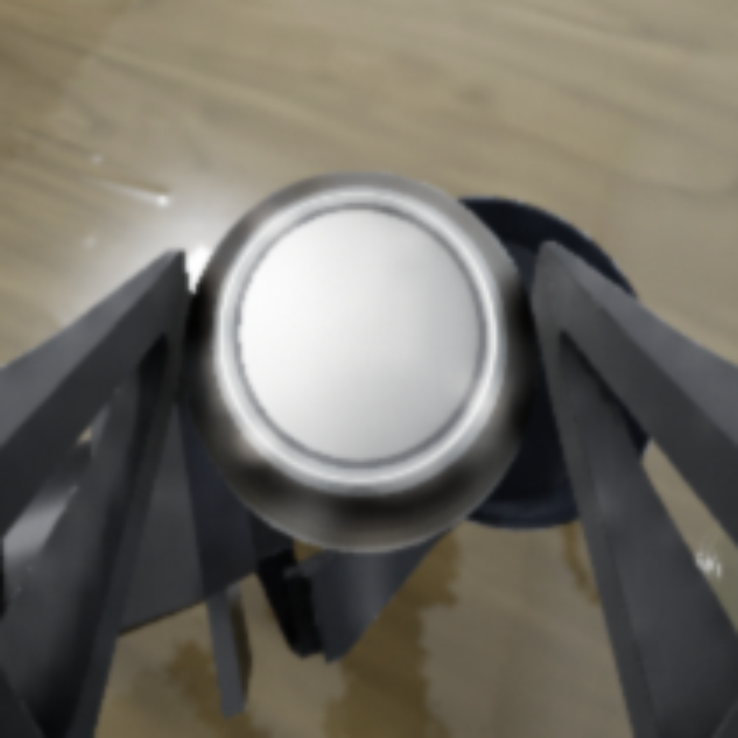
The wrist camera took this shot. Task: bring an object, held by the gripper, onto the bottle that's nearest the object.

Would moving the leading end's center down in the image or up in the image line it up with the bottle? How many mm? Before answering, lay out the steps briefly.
Leading end at [358, 337], bottle at [496, 339]
Gap along the axis ≈ 3.8 mm
Pushed straight on, it lands at [359, 341]
Its miss has a component of 0.2 px down in the image
Scale that way ≈ 5.57 px/mm
Offset = 0.2 / 5.57 = 0.0 mm
Final answer: 0.0 mm

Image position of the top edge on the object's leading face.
[356, 181]

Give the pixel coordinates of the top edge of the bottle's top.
[476, 193]

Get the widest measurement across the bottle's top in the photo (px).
351 px

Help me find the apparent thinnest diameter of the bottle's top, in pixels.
302 px

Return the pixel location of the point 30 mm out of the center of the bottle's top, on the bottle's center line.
[528, 299]

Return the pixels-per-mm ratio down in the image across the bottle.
5.6

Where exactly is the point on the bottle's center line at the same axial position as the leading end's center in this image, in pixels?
[499, 335]

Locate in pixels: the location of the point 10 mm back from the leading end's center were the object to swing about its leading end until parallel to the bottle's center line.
[357, 325]
